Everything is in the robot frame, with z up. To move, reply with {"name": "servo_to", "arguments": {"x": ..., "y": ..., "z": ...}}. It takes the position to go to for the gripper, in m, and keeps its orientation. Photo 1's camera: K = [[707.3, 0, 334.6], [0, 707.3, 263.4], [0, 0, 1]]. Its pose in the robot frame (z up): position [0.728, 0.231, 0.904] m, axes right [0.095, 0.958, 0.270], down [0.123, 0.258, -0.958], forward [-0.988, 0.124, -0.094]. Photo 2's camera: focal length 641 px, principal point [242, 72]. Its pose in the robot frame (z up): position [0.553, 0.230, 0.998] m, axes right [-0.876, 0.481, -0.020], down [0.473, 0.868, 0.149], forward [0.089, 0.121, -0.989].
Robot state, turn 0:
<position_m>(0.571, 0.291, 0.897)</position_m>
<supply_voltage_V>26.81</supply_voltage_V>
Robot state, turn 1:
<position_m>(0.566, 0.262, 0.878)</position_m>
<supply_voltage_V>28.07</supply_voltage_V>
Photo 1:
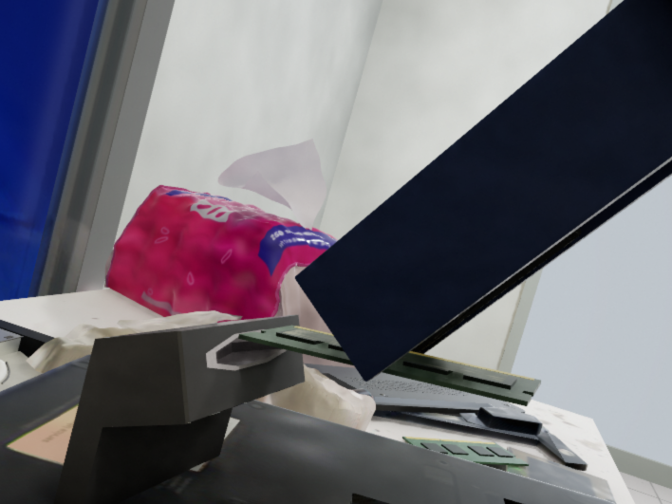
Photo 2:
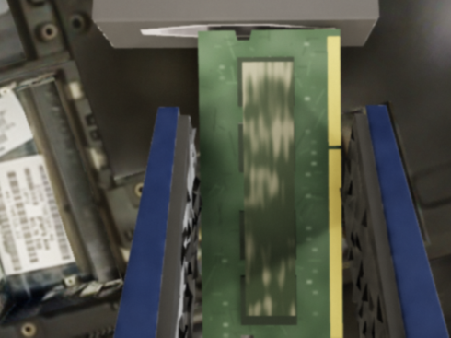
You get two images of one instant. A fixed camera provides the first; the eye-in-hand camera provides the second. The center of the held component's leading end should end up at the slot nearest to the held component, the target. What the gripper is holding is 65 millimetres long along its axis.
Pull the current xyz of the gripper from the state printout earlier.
(0.566, 0.262, 0.878)

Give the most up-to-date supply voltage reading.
28.07 V

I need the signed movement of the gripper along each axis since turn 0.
(-0.005, -0.029, -0.019)

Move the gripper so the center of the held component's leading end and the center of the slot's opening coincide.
{"name": "servo_to", "arguments": {"x": 0.572, "y": 0.259, "z": 0.874}}
